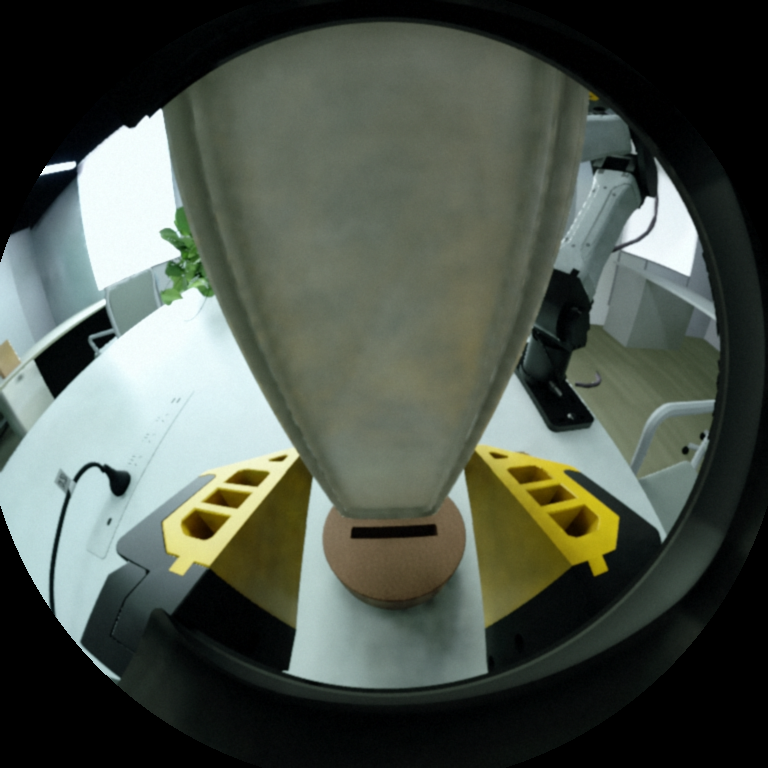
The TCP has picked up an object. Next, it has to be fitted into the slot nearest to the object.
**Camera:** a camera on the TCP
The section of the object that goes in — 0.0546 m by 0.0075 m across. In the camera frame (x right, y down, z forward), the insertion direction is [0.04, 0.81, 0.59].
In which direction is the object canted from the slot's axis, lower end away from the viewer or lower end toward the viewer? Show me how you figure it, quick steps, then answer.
Lower end at (389, 513)
50 mm back along its center line: (388, 487)
If it were straight, that would be at (386, 463)
The difference has a component of 21.6 px toward the viewer
At about 1.83 px/mm, that's 21.6 / 1.83 = 11.8 mm
Its back end leans asin(11.8 / 50) = 14° that way, so its lower end points away from the viewer
Answer: away
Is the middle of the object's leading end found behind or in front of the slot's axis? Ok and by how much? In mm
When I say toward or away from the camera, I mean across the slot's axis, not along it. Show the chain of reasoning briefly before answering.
Lower end at (389, 513), slot at (394, 532)
Gap along the axis ≈ 20.2 mm
Pushed straight in, it lands at (390, 527)
Its miss has a component of 5.3 px away from the viewer
Scale that way ≈ 1.36 px/mm
Offset = 5.3 / 1.36 = 3.9 mm
Answer: behind, 3.9 mm
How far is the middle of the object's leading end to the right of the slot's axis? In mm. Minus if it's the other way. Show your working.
Lower end at (389, 513), slot at (394, 532)
Gap along the axis ≈ 20.2 mm
Pushed straight in, it lands at (390, 527)
Its miss has a component of 3.8 px to the left
Scale that way ≈ 1.55 px/mm
Offset = 3.8 / 1.55 = 2.5 mm
Answer: -2.5
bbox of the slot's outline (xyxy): [350, 523, 437, 538]
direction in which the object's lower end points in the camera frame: [0.02, 0.64, 0.76]
